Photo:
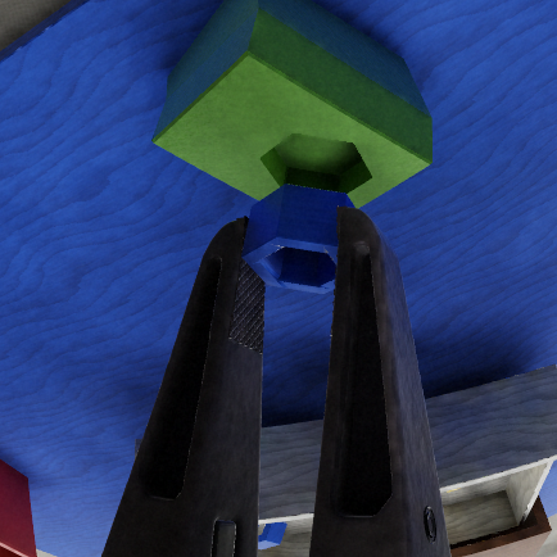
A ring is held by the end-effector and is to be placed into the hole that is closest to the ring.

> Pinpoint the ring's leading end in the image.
(309, 215)
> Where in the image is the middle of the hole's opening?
(316, 168)
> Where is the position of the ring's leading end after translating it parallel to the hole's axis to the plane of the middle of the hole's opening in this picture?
(318, 150)
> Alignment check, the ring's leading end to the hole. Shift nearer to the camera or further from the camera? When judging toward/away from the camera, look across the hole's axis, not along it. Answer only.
Further
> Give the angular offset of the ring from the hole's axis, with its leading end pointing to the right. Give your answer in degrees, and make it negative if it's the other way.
-0.3
